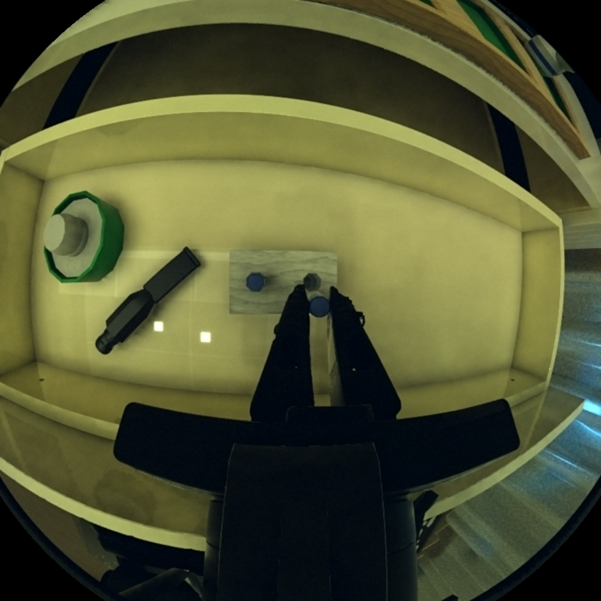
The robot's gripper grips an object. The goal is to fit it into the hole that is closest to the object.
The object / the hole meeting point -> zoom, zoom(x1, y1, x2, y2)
zoom(270, 240, 370, 340)
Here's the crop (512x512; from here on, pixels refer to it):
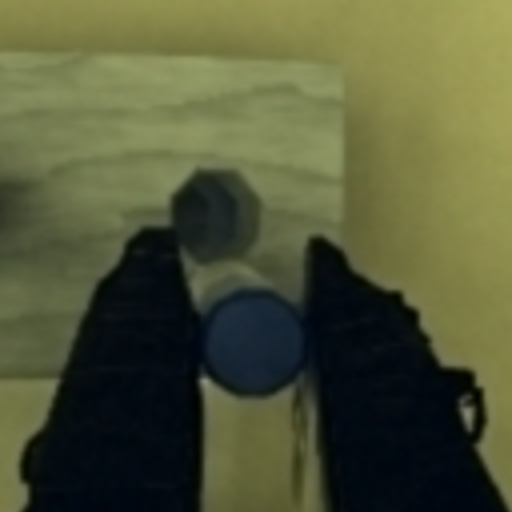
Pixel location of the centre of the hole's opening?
(216, 217)
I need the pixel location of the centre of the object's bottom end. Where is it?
(225, 300)
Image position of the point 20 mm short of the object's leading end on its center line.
(235, 316)
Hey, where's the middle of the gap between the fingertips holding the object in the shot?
(242, 307)
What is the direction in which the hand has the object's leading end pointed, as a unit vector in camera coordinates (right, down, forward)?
[0.00, -0.08, 1.00]
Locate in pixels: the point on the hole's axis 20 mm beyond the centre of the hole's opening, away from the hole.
(261, 218)
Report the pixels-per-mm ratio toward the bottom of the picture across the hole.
9.0
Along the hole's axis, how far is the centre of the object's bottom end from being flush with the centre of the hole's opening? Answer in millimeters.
Can't tell exactly from nearly end-on: about 0 to 4 mm. A look from the side would settle it.
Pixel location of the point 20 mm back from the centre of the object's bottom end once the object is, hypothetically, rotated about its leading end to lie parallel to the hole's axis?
(271, 314)
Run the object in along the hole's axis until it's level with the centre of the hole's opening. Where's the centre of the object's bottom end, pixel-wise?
(222, 299)
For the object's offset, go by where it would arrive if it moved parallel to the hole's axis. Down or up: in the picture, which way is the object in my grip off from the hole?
down
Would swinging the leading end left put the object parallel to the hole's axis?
Yes
